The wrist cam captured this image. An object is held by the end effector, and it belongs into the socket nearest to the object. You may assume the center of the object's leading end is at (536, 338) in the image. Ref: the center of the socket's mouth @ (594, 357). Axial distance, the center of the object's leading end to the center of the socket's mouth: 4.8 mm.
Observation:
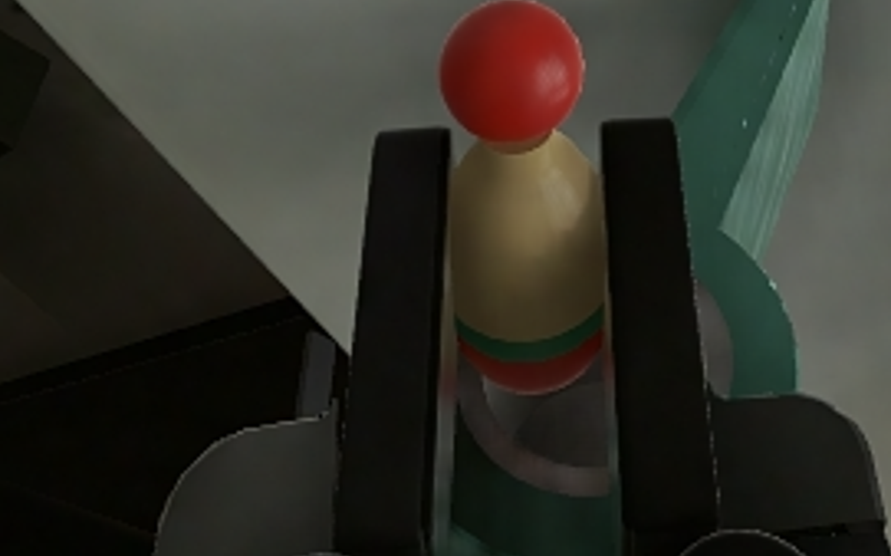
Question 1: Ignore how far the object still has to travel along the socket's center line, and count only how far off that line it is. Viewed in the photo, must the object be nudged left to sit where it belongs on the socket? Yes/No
No

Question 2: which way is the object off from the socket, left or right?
left
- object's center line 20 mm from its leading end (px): (522, 197)
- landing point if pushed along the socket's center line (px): (539, 367)

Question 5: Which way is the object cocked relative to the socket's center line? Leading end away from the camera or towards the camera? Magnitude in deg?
2 deg towards

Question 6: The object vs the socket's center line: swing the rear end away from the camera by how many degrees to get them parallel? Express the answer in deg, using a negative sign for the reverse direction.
-2
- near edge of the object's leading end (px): (539, 401)

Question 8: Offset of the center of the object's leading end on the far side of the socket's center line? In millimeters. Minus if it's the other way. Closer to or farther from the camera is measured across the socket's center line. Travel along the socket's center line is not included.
-0.3
